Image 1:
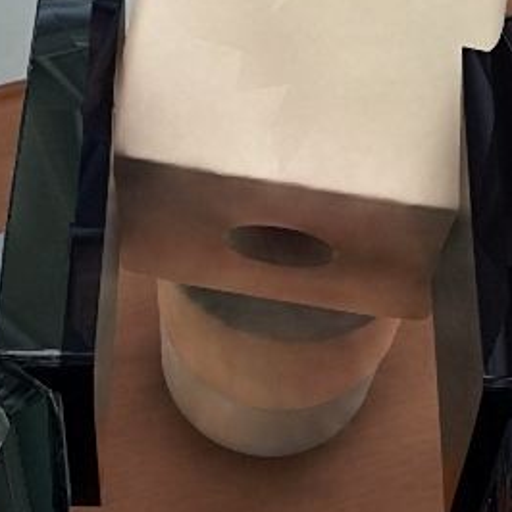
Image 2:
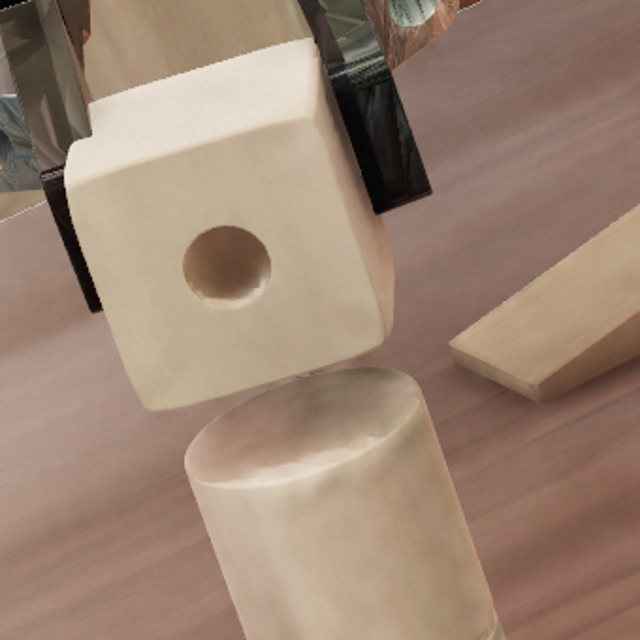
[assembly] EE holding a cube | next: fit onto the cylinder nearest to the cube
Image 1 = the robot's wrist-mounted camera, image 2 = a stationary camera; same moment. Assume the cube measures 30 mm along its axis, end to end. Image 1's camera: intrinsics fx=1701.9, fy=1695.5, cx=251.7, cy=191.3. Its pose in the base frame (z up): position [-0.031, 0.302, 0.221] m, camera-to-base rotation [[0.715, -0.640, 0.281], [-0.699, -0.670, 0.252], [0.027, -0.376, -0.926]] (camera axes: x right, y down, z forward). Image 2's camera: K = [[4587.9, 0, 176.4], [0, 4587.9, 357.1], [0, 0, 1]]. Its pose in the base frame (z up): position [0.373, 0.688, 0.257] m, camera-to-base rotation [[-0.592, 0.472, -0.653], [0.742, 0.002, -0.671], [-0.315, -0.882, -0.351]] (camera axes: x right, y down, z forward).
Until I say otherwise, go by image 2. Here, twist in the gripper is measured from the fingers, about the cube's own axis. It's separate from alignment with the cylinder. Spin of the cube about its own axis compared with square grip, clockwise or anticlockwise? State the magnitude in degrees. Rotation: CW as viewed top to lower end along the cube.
Clockwise, 8 degrees
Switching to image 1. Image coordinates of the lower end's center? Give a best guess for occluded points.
x=296, y=166
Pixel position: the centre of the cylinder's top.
x=292, y=204
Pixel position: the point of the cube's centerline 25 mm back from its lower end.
x=313, y=53
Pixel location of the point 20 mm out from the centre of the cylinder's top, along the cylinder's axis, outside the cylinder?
x=303, y=124
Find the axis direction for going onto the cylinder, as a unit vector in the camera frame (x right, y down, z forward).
[-0.03, 0.38, 0.93]
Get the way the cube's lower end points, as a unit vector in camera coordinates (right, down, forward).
[-0.03, 0.36, 0.93]
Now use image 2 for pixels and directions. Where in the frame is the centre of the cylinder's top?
x=300, y=423
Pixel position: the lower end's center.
x=273, y=341
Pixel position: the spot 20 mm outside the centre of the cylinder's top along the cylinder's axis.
x=247, y=270
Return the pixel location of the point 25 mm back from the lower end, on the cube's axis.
x=204, y=145
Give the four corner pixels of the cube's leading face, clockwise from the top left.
x=157, y=333, x=397, y=262, x=395, y=349, x=143, y=423
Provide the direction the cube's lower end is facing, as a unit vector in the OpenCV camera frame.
[0.32, 0.89, 0.34]
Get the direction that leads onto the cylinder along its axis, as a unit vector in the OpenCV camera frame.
[0.32, 0.88, 0.35]
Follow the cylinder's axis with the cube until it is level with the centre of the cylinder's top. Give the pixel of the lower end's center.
x=301, y=422
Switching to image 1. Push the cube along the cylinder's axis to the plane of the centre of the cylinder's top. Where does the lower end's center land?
x=291, y=206
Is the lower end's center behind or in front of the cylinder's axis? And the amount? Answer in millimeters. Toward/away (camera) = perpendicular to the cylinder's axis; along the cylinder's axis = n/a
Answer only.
0 mm
